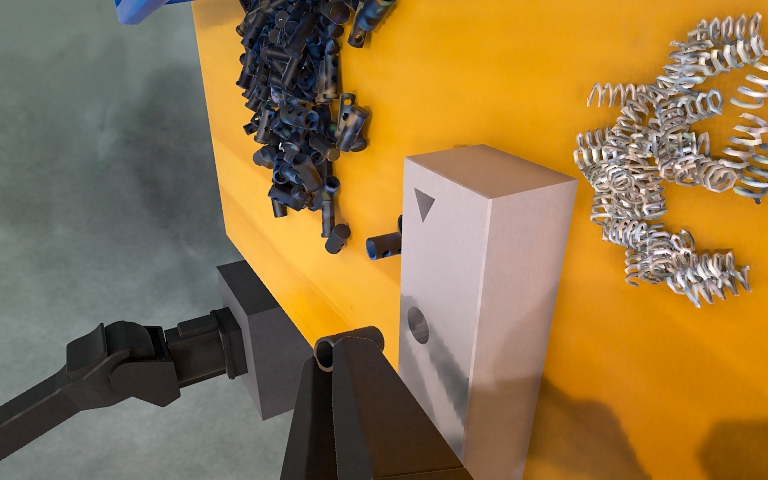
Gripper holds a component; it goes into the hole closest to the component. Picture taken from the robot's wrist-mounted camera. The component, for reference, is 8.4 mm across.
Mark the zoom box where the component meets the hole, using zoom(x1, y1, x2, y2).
zoom(270, 210, 470, 410)
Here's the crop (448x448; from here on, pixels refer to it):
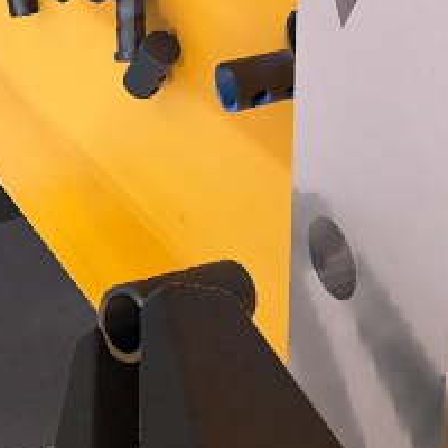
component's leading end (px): [231, 293]
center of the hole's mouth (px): [331, 258]
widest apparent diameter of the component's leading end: 71 px
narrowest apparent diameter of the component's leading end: 51 px
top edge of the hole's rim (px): [316, 216]
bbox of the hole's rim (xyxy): [308, 216, 356, 300]
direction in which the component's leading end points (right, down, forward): [0.63, -0.03, 0.77]
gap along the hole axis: 15.7 mm
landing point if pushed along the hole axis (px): [339, 256]
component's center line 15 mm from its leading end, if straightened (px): [117, 332]
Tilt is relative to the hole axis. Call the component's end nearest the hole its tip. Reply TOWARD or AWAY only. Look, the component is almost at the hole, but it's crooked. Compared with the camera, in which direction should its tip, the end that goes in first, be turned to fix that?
TOWARD
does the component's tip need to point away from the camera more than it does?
no
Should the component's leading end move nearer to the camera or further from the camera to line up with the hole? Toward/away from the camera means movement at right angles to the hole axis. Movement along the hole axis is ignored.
further
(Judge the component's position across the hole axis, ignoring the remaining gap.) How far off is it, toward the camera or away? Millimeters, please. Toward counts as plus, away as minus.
+2.4 mm
